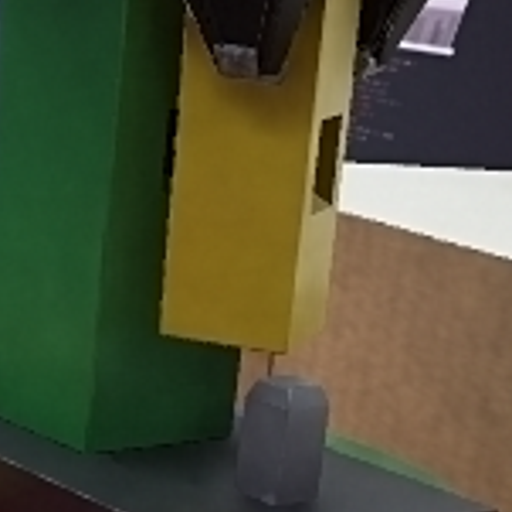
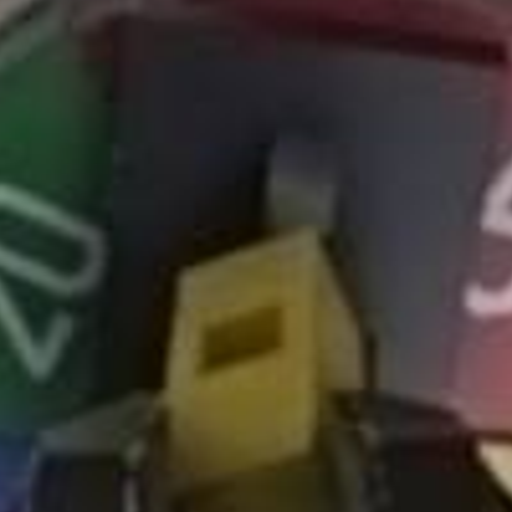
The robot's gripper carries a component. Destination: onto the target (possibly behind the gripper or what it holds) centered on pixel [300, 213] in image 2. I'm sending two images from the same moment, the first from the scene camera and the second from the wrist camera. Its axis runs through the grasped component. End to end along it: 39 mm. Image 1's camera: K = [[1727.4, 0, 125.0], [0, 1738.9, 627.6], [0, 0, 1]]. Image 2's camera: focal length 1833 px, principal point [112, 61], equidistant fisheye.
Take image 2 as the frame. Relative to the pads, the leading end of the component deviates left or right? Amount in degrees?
right, 3°
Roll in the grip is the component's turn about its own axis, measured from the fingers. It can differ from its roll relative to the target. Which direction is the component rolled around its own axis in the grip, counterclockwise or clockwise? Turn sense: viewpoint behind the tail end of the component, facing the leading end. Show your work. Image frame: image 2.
Across its leading end, its midline runs from [207, 329] to [336, 284]
Square in the fingers, that would run from [202, 308] to [341, 305]
So it's rolled about 20° counterclockwise
Answer: counterclockwise
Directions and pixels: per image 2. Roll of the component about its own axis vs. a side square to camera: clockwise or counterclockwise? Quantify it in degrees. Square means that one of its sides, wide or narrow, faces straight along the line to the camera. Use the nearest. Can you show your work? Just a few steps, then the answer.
Across its leading end, its midline runs from [207, 329] to [336, 284]
Square to the camera, that would run from [201, 306] to [341, 308]
So it's rolled about 23° counterclockwise
Answer: counterclockwise, 23°
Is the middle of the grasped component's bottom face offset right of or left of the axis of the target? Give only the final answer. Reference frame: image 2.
left
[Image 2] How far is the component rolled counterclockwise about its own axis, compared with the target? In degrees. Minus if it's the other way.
30
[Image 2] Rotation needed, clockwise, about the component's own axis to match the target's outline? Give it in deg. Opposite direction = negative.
30
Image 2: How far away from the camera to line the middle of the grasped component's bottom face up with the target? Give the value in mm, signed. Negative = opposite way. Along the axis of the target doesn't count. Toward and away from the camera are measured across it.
-9.3
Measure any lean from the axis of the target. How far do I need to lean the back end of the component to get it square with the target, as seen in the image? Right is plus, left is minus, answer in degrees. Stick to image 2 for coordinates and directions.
-2°
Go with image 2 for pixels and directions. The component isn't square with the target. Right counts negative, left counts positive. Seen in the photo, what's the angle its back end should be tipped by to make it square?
2°
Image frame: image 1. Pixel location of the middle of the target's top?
[290, 380]
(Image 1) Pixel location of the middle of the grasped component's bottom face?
[242, 333]
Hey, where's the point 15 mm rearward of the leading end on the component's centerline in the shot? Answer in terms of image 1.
[257, 188]
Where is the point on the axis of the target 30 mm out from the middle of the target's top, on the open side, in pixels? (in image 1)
[329, 74]
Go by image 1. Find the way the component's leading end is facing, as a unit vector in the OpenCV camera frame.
[-0.07, 0.92, 0.38]
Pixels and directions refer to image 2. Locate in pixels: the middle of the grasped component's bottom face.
[271, 307]
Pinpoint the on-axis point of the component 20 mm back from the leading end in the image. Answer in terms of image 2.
[269, 410]
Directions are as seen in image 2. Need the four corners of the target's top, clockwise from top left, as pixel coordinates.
[276, 183], [333, 191], [325, 243], [268, 235]
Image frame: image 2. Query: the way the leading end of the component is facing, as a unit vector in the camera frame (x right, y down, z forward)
[0.09, -0.35, 0.93]
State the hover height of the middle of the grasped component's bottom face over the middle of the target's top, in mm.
2.9 mm
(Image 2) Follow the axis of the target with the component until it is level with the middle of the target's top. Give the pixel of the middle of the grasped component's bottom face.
[272, 293]
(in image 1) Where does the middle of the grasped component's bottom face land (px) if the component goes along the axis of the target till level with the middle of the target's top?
[239, 359]
